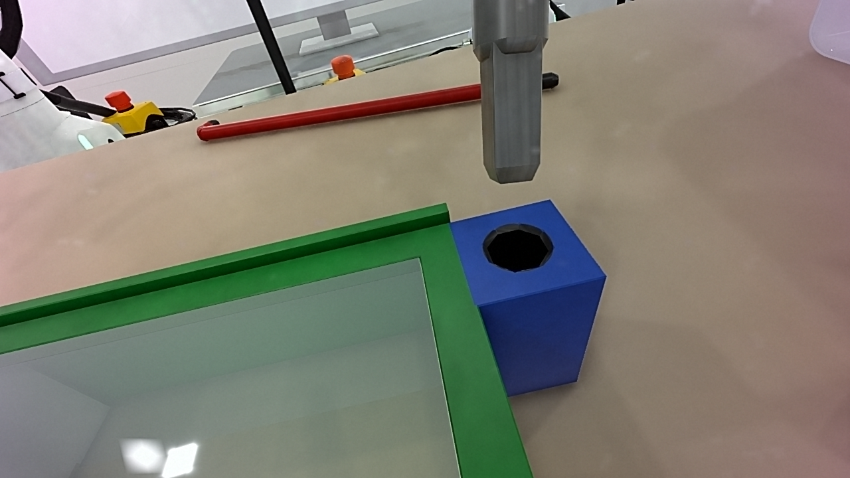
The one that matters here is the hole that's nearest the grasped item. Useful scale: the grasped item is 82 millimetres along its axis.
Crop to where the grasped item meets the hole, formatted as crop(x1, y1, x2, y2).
crop(290, 0, 710, 420)
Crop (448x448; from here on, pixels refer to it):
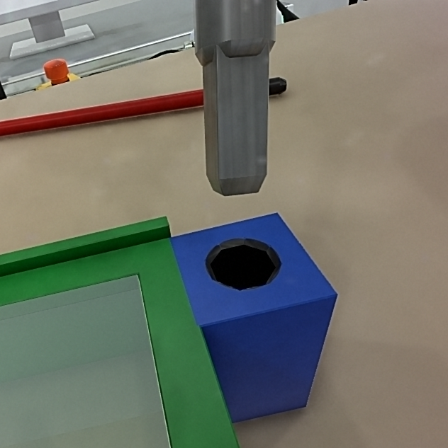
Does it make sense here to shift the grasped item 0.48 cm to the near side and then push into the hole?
Not yet. That move goes the wrong way. Tilt the grasped item's upper end 25 deg to the near side, pivoting on its lower end. Move the grasped item 0.48 cm to the far side. Then slide it straight in.
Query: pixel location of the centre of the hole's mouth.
(242, 262)
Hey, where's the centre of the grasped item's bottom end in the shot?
(235, 192)
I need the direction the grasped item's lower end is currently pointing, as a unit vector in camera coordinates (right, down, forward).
[0.09, 0.95, 0.31]
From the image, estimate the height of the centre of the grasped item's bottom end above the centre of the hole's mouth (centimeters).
2.17
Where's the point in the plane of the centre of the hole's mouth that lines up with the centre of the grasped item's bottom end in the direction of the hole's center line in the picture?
(236, 278)
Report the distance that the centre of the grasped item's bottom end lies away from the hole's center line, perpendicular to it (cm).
0.50
